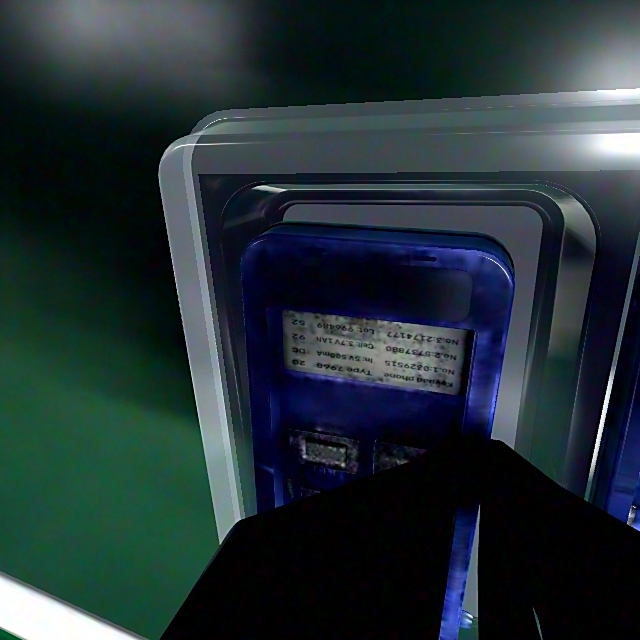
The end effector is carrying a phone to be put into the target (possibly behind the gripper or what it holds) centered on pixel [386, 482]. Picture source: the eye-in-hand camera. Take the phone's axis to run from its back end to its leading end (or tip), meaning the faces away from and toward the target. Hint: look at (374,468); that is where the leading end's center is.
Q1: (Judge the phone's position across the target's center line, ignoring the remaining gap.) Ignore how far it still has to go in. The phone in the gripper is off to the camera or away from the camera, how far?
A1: To the camera, 6.0 mm.

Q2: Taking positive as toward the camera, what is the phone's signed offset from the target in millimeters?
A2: +6.0 mm

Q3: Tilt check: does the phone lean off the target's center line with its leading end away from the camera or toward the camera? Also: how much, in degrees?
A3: Away, 1°

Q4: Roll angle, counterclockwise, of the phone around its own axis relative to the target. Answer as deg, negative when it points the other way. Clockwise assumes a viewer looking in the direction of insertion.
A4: -3

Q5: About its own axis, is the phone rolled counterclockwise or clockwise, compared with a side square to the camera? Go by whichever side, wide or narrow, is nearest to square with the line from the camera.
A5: Counterclockwise

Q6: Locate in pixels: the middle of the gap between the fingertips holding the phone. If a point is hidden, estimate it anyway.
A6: (472,462)

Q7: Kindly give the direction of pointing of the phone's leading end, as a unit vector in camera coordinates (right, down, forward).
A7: [0.28, -0.38, 0.88]

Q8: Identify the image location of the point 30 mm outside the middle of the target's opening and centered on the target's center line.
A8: (361,573)

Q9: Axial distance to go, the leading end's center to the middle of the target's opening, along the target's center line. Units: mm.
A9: 3.3 mm

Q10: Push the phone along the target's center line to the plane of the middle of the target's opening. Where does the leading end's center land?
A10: (377,460)
